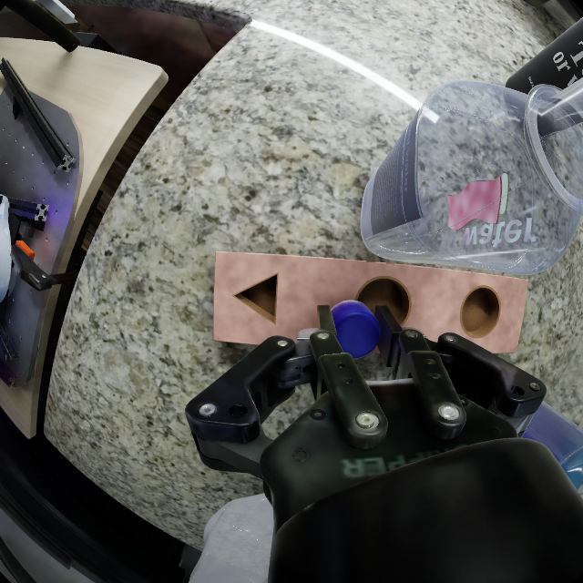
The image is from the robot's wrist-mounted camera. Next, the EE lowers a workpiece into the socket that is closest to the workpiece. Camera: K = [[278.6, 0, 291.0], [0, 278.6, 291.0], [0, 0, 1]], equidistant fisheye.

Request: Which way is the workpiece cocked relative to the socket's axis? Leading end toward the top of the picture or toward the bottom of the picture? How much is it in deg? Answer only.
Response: up, 7°

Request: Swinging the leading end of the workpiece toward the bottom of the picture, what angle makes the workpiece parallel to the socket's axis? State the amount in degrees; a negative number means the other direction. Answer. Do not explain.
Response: +7

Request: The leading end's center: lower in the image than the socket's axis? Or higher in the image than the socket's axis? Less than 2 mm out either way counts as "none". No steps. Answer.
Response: lower

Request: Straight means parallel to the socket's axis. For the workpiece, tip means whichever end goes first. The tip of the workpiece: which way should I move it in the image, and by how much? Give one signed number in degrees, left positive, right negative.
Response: -3°

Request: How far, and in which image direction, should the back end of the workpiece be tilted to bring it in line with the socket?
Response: 3° to the left
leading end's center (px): [349, 323]
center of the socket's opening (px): [383, 306]
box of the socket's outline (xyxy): [356, 278, 408, 333]
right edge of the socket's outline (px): [409, 306]
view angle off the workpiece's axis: 24°
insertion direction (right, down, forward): [0.06, -0.13, 0.99]
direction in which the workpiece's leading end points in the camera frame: [0.01, -0.25, 0.97]
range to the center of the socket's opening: 18.4 cm
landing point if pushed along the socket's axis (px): [348, 321]
